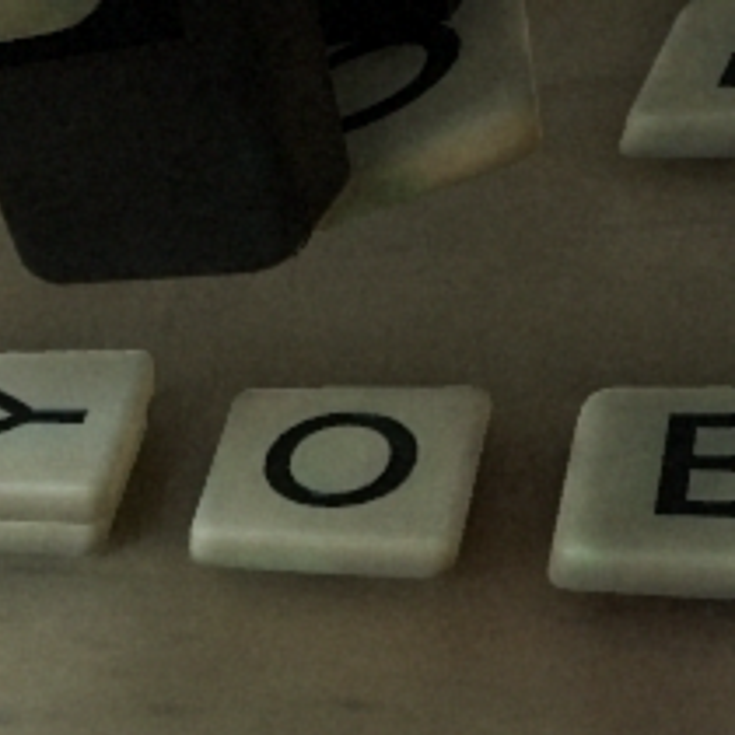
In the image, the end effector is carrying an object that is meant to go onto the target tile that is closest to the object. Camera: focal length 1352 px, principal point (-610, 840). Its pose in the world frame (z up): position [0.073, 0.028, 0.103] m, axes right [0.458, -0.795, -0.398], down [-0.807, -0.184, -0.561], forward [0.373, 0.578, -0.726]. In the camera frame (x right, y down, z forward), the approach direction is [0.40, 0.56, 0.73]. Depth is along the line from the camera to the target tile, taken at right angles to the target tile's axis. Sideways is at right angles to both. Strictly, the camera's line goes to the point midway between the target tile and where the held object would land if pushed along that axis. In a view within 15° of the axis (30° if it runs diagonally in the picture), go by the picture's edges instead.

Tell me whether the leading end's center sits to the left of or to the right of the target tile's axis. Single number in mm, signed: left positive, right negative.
1.1
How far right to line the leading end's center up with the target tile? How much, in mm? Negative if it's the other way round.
1.1
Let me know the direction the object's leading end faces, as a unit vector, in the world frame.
[0.06, -0.27, -0.96]
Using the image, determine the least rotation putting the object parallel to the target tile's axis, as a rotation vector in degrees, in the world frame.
[16, 3, 0]
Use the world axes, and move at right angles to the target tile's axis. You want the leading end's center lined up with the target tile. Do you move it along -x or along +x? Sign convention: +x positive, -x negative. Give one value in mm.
-6.4
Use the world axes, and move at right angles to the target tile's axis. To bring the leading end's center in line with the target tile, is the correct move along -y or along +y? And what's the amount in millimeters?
-y, 1.6 mm
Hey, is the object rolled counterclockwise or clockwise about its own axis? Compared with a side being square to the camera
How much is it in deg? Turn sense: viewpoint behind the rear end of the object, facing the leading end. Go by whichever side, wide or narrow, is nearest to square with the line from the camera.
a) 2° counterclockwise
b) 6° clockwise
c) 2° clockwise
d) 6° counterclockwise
b
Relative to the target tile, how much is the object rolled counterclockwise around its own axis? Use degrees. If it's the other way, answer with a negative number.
10
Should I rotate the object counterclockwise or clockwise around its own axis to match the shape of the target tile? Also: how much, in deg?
Clockwise, 10°
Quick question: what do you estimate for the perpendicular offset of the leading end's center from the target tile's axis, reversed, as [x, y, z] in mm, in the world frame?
[-6.4, -1.6, 0.0]
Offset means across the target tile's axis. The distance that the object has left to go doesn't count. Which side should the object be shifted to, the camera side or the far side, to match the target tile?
The camera side, 6.5 mm.
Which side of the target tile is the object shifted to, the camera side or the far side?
The far side, 6.5 mm.
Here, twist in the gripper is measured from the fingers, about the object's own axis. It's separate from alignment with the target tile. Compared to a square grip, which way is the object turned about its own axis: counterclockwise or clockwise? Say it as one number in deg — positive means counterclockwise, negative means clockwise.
25
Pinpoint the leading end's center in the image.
(368, 137)
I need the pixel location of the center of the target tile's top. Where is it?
(339, 457)
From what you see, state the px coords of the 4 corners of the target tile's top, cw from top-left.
(235, 382), (498, 380), (461, 544), (186, 532)
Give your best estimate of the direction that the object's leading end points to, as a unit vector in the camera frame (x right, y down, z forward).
[0.62, 0.54, 0.56]
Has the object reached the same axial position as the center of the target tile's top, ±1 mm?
No
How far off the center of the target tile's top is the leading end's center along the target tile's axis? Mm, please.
25.2 mm
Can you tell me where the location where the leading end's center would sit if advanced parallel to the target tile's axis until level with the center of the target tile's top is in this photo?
(332, 406)
